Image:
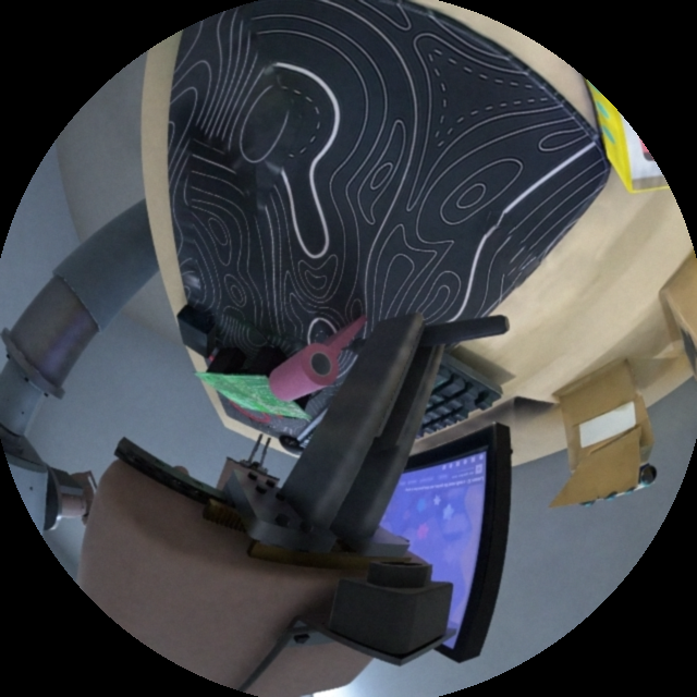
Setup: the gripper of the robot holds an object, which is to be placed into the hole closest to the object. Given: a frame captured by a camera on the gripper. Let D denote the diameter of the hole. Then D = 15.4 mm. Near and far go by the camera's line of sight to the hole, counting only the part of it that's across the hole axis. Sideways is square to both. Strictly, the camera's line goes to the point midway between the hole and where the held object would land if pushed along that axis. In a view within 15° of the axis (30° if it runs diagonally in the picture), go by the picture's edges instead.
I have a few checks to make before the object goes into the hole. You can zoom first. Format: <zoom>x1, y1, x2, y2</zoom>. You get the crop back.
<zoom>290, 300, 400, 410</zoom>
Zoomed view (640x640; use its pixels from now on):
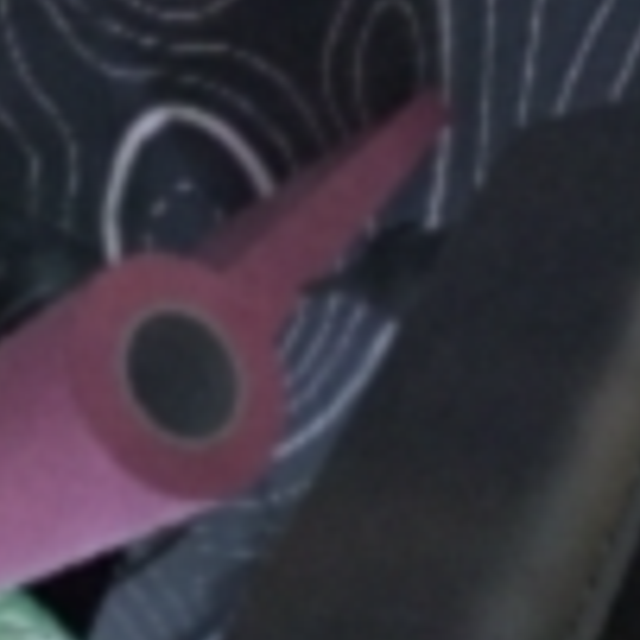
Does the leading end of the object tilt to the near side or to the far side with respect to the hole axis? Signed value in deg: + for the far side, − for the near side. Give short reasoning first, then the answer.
Leading end at (297, 290)
20 mm back along its center line: (414, 272)
If it were straight, that would be at (424, 219)
The difference has a component of 27.5 px to the near side
At about 6.84 px/mm, that's 27.5 / 6.84 = 4.0 mm
Its tail end leans asin(4.0 / 20) = 12° that way, so its leading end points to the far side
Answer: +12
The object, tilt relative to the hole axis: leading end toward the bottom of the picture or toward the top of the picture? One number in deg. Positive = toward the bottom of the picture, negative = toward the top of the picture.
-12
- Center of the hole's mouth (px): (183, 374)
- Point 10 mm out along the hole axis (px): (233, 347)
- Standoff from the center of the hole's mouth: 20.6 mm
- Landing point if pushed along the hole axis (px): (189, 352)
